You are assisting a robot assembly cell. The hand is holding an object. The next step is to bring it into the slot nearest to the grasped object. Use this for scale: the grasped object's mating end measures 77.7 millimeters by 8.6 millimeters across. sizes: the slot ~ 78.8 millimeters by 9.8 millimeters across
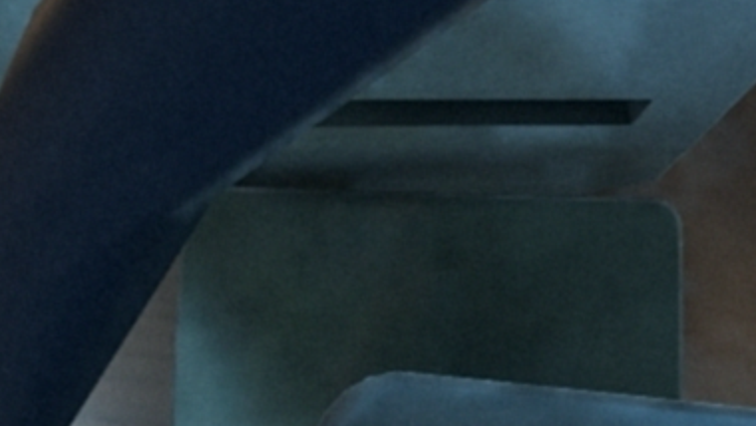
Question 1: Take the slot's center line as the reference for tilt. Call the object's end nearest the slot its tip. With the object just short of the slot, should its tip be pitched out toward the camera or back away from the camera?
Back away from the camera
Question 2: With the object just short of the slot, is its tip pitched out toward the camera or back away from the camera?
Out toward the camera
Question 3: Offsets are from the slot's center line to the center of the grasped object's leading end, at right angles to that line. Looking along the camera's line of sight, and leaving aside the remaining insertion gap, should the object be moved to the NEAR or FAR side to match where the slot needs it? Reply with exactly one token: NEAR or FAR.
NEAR
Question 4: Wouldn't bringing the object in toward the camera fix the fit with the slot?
Yes
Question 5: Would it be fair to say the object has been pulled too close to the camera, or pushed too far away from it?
pushed
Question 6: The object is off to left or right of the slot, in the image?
Right
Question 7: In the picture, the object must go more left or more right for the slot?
More left
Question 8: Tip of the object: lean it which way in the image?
Left
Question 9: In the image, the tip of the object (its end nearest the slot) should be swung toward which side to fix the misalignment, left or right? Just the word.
left
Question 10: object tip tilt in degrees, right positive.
5.9
